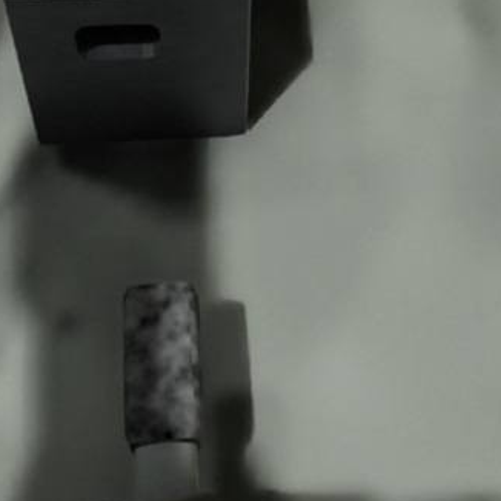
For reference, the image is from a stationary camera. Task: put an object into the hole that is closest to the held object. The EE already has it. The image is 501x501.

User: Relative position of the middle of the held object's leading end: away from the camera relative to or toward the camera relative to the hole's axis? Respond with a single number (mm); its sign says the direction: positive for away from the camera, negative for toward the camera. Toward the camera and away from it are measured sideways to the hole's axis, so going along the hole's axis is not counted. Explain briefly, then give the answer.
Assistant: Leading end at (160, 287), hole at (118, 42)
Gap along the axis ≈ 30.8 mm
Pushed straight in, it lands at (155, 66)
Its miss has a component of 24.6 px away from the camera
Scale that way ≈ 3.84 px/mm
Offset = 24.6 / 3.84 = 6.4 mm
=> 6.4
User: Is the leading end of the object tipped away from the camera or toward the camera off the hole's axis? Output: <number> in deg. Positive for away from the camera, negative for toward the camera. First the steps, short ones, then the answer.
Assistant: If it were straight, the object would be seen about 69° from end-on
It's seen about 69° from end-on
Its rear end leans 69 - 69 = 0°
=> 0
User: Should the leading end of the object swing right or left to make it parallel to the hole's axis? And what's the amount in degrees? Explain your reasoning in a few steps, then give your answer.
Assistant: Leading end at (160, 287)
20 mm back along its center line: (165, 452)
If it were straight, that would be at (164, 452)
The difference has a component of 0.9 px right
At about 8.8 px/mm, that's 0.9 / 8.8 = 0.1 mm
Its rear end leans asin(0.1 / 20) = 0° that way
=> 0°
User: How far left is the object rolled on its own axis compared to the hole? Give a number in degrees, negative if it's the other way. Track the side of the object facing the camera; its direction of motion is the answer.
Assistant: 3
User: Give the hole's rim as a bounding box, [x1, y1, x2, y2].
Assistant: [74, 24, 161, 59]
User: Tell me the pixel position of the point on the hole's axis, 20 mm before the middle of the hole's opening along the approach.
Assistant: (119, 185)
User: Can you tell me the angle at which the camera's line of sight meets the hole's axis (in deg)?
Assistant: 60°
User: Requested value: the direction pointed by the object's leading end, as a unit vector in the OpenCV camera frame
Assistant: [-0.09, -0.87, 0.49]
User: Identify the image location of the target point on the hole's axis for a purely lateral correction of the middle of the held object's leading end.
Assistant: (120, 269)
